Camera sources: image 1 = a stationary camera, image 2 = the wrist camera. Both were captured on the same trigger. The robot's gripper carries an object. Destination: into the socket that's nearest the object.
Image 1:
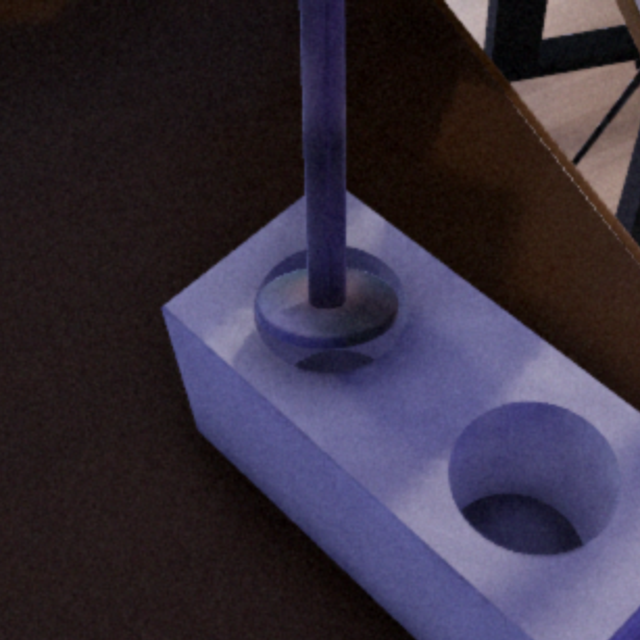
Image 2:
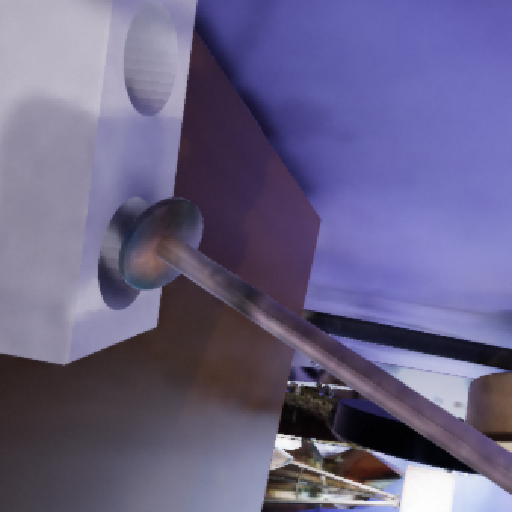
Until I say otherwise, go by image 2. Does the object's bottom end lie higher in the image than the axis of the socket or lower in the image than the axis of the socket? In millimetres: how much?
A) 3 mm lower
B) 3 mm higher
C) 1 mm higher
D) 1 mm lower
B

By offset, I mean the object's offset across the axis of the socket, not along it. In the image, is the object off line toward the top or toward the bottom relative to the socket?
Toward the top

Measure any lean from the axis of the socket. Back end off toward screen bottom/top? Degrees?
Toward screen bottom, 19.4°

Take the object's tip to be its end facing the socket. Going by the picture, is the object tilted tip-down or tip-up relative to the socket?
tip-up

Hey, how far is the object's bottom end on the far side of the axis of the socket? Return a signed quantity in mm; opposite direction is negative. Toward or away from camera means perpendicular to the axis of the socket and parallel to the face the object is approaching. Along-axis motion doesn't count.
2

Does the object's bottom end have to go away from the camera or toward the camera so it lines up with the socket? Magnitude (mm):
Toward, 2 mm

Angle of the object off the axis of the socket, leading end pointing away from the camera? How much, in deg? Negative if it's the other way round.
16.5

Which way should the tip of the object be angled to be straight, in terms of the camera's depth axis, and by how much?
Toward the camera, 16.5°
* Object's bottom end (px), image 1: [327, 312]
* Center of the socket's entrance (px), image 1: [330, 306]
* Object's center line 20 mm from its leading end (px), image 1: [325, 173]
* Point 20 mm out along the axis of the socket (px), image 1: [323, 215]
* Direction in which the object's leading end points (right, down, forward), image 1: [0.04, 0.83, 0.56]
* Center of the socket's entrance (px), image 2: [128, 253]
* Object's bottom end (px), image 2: [159, 241]
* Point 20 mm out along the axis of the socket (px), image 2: [230, 269]
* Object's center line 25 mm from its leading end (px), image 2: [254, 304]
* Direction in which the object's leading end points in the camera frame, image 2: [-0.80, -0.41, 0.45]
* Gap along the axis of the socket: 4 mm
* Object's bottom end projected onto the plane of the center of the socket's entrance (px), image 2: [137, 238]
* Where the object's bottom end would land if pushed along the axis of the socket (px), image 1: [328, 330]

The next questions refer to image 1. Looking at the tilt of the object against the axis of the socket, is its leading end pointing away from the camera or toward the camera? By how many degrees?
Toward, 25.1°

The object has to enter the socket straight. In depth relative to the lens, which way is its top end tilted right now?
Away from the lens

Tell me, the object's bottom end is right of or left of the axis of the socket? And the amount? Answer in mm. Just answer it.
0 mm
